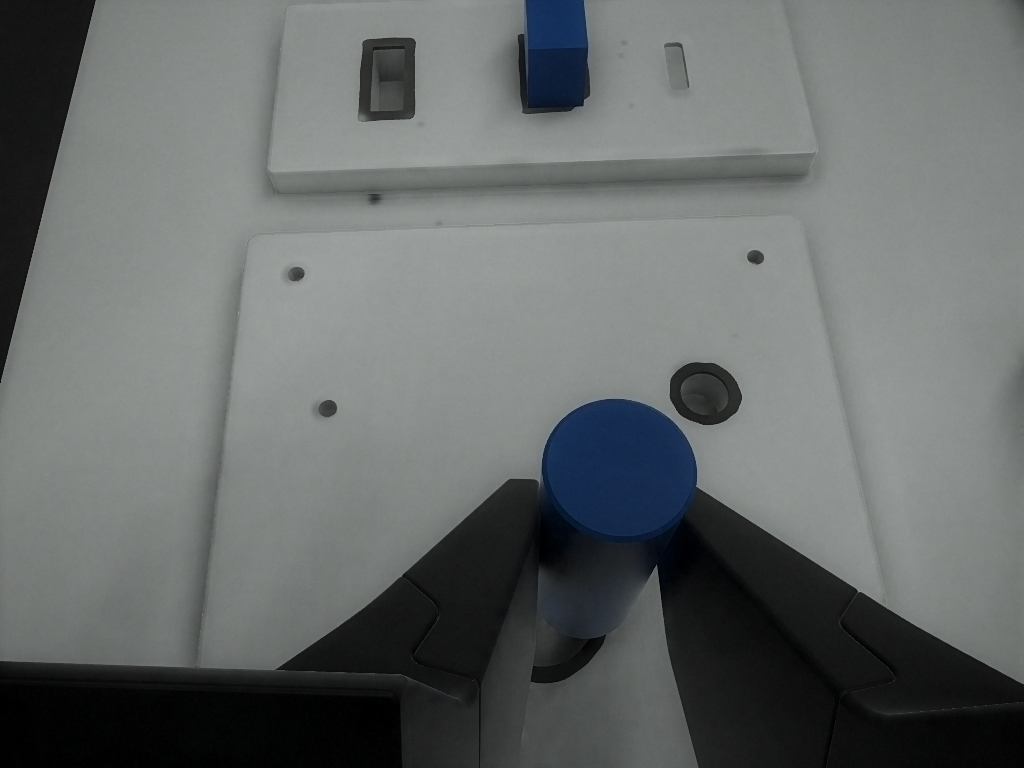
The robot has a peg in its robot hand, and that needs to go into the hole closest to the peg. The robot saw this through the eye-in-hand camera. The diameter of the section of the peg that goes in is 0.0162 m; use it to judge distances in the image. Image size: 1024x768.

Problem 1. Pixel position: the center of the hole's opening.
[541, 611]
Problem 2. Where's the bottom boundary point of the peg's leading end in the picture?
[585, 639]
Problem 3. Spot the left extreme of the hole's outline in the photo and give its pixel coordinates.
[488, 611]
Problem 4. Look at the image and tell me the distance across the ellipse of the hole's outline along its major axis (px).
108 px
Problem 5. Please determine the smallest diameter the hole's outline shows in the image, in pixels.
104 px
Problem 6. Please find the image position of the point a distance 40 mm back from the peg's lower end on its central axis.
[609, 497]
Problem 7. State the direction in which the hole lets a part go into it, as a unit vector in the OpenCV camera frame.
[0.01, 0.43, 0.90]
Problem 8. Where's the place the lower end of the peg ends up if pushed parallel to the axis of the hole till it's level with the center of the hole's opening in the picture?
[580, 596]
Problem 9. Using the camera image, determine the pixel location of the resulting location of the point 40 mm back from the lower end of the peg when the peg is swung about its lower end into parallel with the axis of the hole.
[604, 508]
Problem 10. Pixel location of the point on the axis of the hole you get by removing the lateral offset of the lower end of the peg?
[542, 602]
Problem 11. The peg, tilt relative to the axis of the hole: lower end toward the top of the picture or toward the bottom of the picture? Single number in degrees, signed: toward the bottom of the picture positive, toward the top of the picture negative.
2
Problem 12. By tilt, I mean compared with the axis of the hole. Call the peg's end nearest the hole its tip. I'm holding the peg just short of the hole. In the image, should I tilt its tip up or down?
Up
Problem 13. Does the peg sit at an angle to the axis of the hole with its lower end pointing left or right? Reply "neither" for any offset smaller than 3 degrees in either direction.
neither
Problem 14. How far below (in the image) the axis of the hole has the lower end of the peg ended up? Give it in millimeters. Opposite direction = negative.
-2
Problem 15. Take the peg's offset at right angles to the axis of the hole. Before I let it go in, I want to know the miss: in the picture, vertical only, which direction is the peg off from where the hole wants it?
Up
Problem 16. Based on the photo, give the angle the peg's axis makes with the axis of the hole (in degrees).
2 degrees
